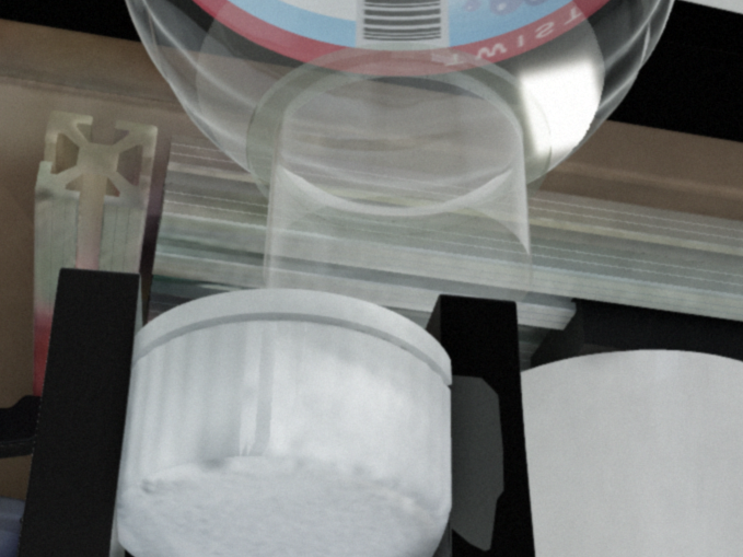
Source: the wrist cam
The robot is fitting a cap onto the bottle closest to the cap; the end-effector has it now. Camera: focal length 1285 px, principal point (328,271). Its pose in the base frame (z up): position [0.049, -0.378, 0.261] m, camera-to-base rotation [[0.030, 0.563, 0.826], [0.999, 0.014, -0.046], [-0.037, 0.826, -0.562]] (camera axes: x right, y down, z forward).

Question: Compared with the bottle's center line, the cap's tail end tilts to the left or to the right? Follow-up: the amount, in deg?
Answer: 0°

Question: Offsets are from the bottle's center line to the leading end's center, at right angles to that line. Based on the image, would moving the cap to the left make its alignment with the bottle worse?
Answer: Yes

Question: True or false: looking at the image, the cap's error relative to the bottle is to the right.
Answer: False

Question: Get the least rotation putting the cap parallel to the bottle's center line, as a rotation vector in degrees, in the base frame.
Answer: [0, 1, 0]

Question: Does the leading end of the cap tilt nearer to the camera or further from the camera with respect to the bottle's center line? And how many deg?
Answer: 1° further

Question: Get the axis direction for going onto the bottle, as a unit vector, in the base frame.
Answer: [0.00, 0.00, -1.00]
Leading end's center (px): (289,382)
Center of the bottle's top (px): (397,161)
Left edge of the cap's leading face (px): (124,376)
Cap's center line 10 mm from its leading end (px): (283,488)
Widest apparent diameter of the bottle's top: 307 px
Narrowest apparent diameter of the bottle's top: 195 px
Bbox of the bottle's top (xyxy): [244, 53, 551, 249]
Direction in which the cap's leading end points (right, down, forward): [0.03, -0.82, 0.58]
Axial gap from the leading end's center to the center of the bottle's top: 25.2 mm
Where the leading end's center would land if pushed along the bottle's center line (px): (303,154)
